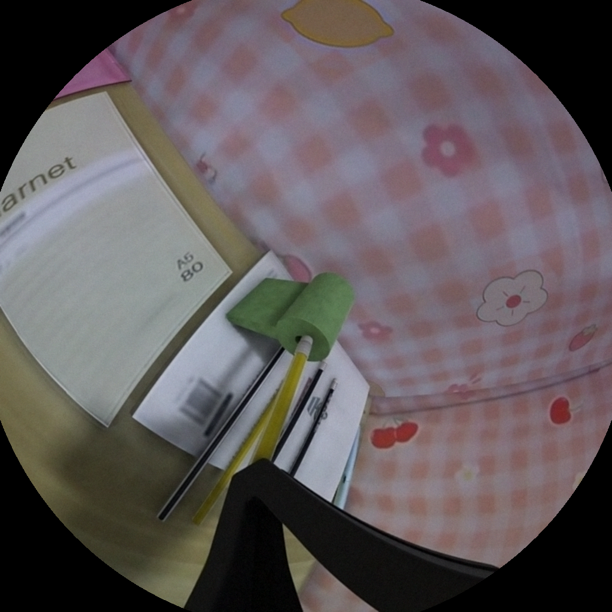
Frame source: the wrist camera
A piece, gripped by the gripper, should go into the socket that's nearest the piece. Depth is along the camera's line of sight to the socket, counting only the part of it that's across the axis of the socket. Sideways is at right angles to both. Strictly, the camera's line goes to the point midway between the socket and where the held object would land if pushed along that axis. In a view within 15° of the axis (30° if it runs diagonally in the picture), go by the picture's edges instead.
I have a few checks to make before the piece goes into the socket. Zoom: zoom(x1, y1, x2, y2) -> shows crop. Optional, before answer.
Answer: zoom(250, 310, 350, 410)
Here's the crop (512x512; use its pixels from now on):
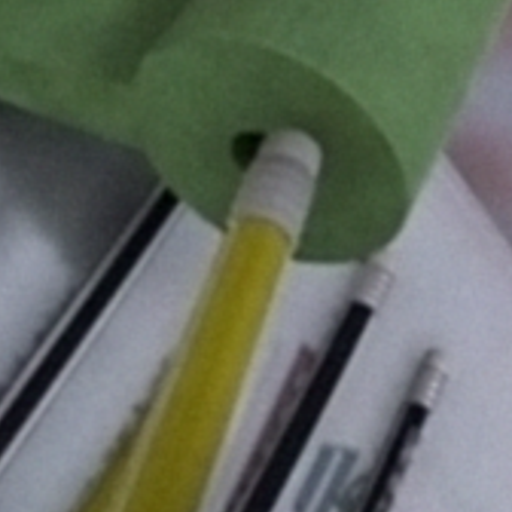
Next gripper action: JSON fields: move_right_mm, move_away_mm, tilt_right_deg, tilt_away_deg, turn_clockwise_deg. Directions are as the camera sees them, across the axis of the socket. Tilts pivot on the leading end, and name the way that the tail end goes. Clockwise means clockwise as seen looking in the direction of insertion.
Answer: {"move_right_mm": -2.1, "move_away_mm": 5.8, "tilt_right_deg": -7, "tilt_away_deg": 11, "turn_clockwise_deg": 0}
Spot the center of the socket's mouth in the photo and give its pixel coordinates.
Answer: (263, 159)
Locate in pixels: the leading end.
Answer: (292, 149)
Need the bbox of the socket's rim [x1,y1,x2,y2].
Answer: [229, 130, 298, 187]
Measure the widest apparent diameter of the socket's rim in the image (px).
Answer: 76 px
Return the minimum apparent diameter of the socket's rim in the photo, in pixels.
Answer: 46 px
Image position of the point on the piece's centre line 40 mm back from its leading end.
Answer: (183, 439)
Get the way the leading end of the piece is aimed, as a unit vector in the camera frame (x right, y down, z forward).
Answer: [0.23, -0.50, 0.83]
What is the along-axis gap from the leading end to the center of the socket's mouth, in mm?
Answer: 1 mm
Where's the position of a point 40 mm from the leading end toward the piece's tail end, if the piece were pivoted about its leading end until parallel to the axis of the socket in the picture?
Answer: (109, 442)
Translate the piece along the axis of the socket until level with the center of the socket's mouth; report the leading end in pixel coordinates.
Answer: (297, 142)
